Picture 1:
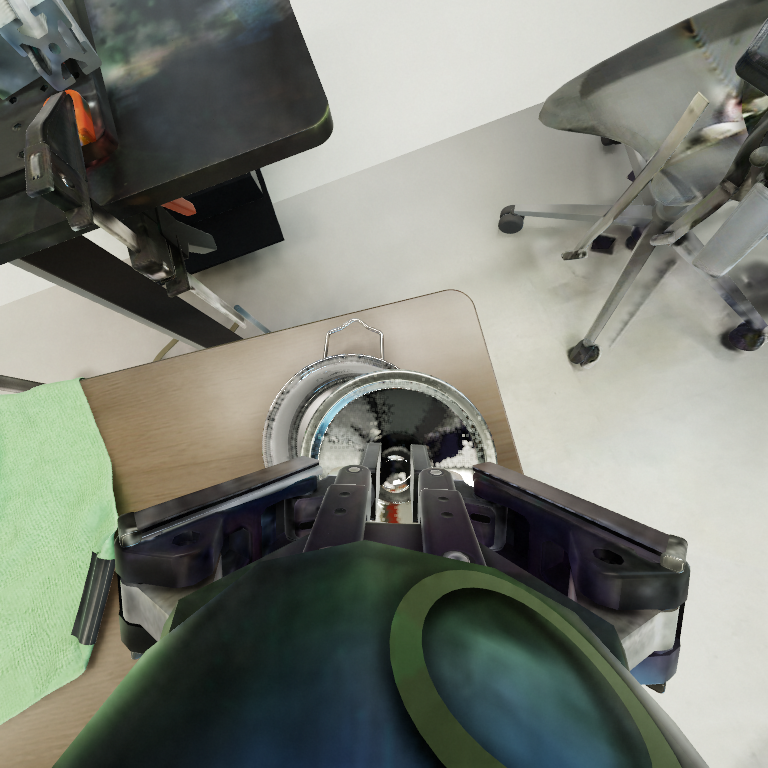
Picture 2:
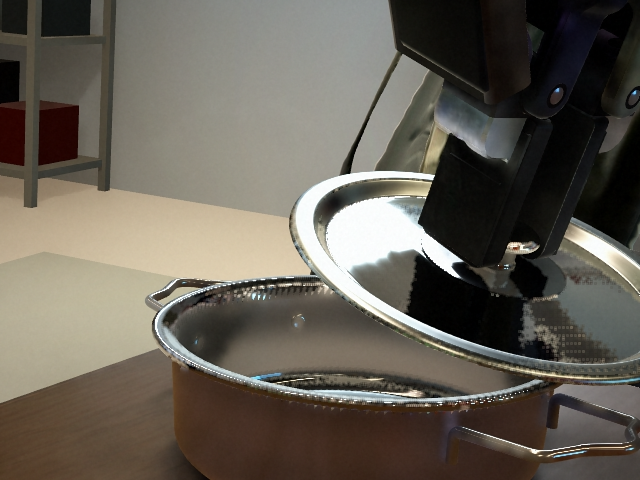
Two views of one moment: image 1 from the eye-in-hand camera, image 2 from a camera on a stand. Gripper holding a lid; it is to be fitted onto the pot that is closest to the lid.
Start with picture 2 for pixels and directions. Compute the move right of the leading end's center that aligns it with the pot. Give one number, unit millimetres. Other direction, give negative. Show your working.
Leading end at [488, 274], pot at [365, 329]
Gap along the axis ≈ 12.6 mm
Pushed straight on, it lands at [483, 324]
Its miss has a component of 117.4 px right
Scale that way ≈ 4.21 px/mm
Offset = 117.4 / 4.21 = 27.9 mm
Final answer: -27.9
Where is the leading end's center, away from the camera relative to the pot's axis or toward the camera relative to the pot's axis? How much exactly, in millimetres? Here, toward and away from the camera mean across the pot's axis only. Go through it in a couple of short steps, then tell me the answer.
Leading end at [488, 274], pot at [365, 329]
Gap along the axis ≈ 12.6 mm
Pushed straight on, it lands at [483, 324]
Its miss has a component of 14.9 px away from the camera
Scale that way ≈ 1.19 px/mm
Offset = 14.9 / 1.19 = 12.5 mm
Final answer: 12.5 mm away
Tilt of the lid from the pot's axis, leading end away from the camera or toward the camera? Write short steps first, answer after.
Leading end at [488, 274]
10 mm back along its center line: [501, 237]
If it were straight, that would be at [492, 233]
The difference has a component of 1.7 px toward the camera
At about 0.9 px/mm, that's 1.7 / 0.9 = 1.9 mm
Its back end leans asin(1.9 / 10) = 11° that way, so its leading end points away from the camera
Final answer: Away
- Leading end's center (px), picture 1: [396, 466]
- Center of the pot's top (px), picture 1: [348, 439]
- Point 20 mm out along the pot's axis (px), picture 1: [341, 439]
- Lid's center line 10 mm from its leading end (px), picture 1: [395, 473]
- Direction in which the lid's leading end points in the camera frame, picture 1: [0.09, -0.10, 0.99]
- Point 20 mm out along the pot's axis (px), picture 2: [371, 246]
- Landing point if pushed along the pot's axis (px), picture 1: [397, 464]
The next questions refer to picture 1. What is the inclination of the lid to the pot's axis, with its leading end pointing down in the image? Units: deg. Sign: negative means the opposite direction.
-16
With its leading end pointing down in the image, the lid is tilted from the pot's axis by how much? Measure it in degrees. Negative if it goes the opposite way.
-16
